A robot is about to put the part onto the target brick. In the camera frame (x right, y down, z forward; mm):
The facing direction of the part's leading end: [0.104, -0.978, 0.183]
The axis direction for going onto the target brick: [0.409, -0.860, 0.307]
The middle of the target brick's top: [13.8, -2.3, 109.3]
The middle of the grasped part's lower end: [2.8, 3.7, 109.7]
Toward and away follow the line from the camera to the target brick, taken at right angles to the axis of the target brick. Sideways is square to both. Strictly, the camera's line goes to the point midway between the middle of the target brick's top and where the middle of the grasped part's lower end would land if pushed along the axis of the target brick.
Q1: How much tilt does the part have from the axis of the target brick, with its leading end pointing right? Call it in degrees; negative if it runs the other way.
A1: -18.5

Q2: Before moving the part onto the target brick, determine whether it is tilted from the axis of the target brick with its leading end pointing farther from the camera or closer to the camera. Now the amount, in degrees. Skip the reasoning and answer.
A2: 8.2° closer

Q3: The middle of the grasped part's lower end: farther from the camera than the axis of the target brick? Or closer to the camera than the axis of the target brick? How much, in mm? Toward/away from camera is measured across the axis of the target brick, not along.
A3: 2.9 mm farther

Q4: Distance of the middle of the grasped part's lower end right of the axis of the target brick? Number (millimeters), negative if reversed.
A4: -7.6
